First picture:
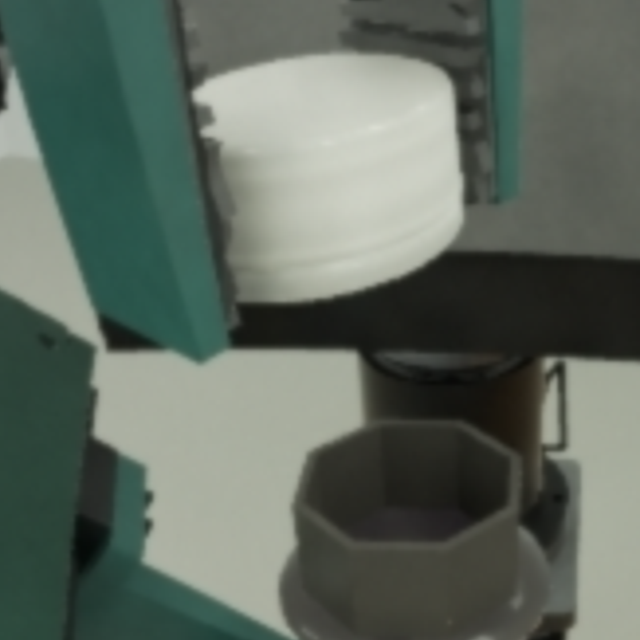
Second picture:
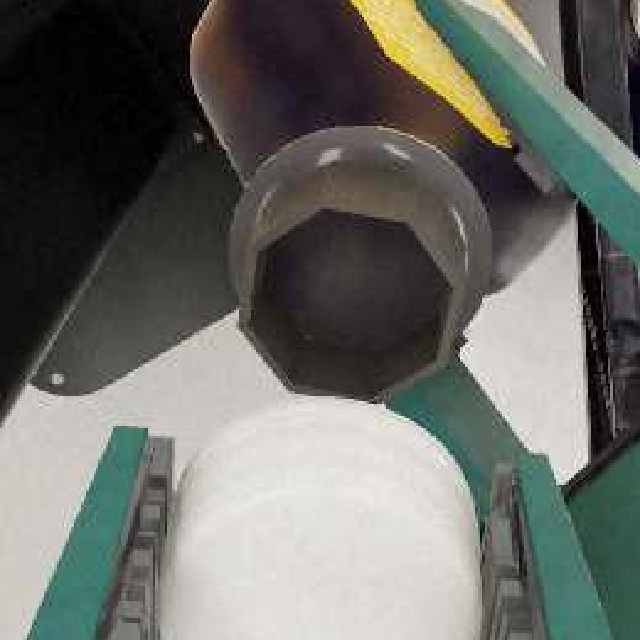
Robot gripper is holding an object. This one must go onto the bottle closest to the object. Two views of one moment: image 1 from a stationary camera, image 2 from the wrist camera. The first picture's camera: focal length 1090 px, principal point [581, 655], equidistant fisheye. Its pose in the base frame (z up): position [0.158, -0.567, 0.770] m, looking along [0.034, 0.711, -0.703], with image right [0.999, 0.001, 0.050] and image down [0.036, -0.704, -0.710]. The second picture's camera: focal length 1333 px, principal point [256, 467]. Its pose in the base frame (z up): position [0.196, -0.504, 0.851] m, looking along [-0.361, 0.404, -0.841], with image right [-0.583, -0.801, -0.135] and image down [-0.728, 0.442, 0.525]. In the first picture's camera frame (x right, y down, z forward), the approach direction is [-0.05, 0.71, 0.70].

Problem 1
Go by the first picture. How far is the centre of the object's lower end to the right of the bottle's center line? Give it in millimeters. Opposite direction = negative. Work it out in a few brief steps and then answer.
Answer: Leading end at [314, 233], bottle at [409, 477]
Gap along the axis ≈ 31.1 mm
Pushed straight on, it lands at [332, 439]
Its miss has a component of 73.2 px left
Scale that way ≈ 7.36 px/mm
Offset = 73.2 / 7.36 = 9.9 mm
Final answer: -9.9
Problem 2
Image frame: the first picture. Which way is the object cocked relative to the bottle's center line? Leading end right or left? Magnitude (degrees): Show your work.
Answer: Leading end at [314, 233]
10 mm back along its center line: [303, 160]
If it were straight, that would be at [308, 158]
The difference has a component of 4.8 px left
At about 8.34 px/mm, that's 4.8 / 8.34 = 0.6 mm
Its back end leans asin(0.6 / 10) = 3° that way, so its leading end points right
Final answer: Right, 3°
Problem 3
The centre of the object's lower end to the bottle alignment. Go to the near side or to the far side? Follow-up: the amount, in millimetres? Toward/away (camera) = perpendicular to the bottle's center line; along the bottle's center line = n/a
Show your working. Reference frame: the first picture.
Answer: The first picture: leading end at [314, 233], bottle at [409, 477]
The second picture: leading end at [322, 525], bottle at [347, 307]
Let g be the gap along the axis, d the offset away from the first picture's camera, and s the offset to the right in the first picture
s ≈ -9.9 mm
In the first picture it looks 31.4 mm out along the axis: 0.82 g + 0.58 d + 0.02 s = 31.4
In the second picture it looks 1.9 mm across the axis (right is positive): -0.57 d - 0.82 s = 1.9
Solving: g = 30.8 mm, d = 10.9 mm
Final answer: Near side, 10.9 mm
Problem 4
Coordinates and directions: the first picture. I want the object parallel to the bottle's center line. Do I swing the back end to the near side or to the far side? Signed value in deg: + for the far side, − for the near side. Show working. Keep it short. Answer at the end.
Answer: If it were straight, the object would be seen about 68° from end-on
It's seen about 66° from end-on
Its back end leans 68 - 66 = 2° to the near side, so its leading end points to the far side
Final answer: 2
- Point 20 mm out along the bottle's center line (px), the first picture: [402, 344]
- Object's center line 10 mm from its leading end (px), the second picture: [320, 575]
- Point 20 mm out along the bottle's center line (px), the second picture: [334, 376]
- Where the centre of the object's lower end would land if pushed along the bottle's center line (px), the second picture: [343, 402]
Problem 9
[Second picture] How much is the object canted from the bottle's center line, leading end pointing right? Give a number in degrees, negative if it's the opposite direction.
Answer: -4
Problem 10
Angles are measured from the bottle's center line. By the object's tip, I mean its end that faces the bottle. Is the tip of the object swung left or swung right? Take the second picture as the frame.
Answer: It's swung left.
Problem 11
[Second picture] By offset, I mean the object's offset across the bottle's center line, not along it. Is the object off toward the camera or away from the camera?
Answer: away from the camera
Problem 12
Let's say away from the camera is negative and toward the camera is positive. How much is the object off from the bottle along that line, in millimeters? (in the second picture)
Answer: -14.6 mm
